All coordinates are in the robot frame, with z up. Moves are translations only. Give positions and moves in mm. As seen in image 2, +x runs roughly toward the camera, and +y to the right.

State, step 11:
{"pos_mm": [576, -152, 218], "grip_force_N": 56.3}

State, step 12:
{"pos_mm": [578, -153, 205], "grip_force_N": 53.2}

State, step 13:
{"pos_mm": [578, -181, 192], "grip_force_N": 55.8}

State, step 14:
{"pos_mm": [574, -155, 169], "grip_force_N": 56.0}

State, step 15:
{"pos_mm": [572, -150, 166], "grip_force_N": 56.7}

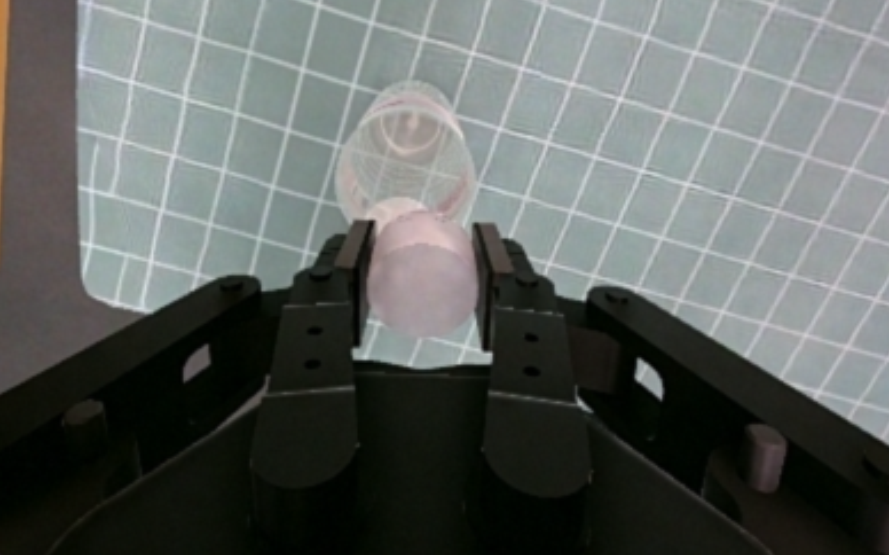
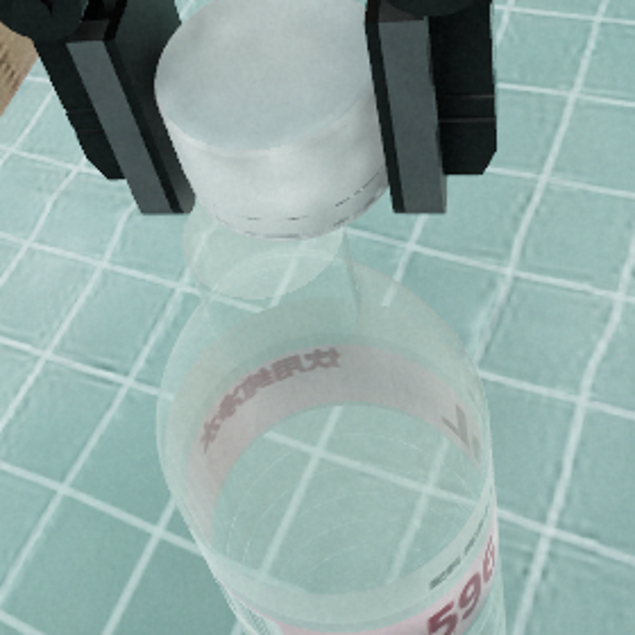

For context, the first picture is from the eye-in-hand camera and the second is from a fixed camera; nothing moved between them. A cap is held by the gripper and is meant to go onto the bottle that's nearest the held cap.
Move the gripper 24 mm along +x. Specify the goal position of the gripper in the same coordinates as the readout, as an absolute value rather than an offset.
[596, -150, 166]
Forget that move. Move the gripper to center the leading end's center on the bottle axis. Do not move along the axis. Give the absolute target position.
[570, -158, 166]
